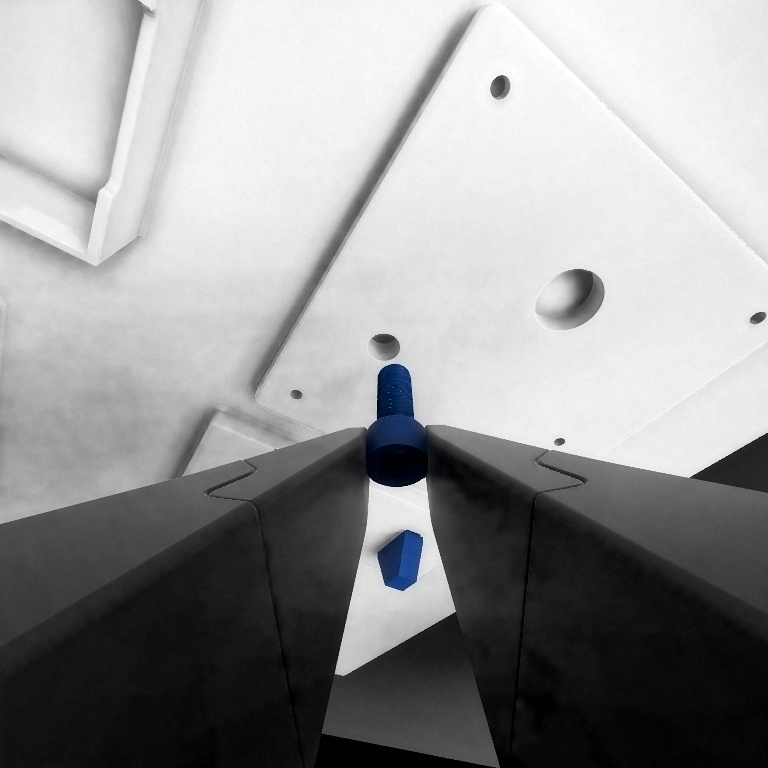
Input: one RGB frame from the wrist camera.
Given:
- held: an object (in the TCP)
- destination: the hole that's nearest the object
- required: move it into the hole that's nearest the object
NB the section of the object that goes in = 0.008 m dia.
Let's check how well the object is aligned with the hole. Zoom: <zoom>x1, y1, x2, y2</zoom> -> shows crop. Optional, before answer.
<zoom>290, 280, 500, 490</zoom>
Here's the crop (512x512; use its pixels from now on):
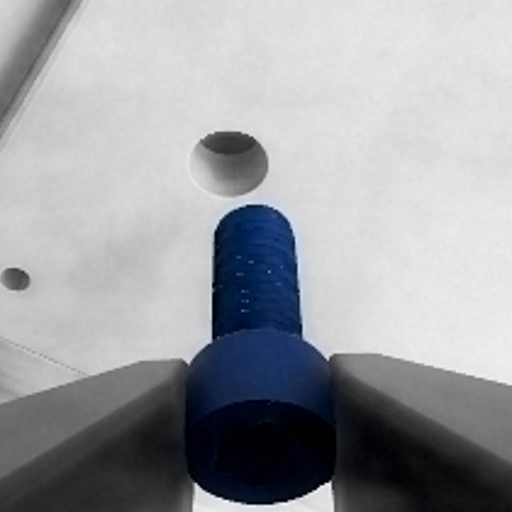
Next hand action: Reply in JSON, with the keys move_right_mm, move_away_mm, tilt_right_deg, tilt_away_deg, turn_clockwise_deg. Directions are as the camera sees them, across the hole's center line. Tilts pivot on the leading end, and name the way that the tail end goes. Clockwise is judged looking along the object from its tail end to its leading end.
{"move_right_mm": -2.8, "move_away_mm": 2.7, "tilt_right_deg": 0, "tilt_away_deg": 0, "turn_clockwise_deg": 0}
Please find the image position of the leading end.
(254, 237)
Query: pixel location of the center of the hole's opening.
(228, 165)
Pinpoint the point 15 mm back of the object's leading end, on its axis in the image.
(257, 341)
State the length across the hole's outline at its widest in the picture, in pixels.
78
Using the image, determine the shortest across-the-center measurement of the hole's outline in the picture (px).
65
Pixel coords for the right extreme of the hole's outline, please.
(267, 165)
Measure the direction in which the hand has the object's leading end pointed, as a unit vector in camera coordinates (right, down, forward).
[0.00, -0.62, 0.79]
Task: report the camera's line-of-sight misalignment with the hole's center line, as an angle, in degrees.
33
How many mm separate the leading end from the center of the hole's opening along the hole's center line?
17 mm
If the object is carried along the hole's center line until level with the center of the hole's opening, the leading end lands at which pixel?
(252, 145)
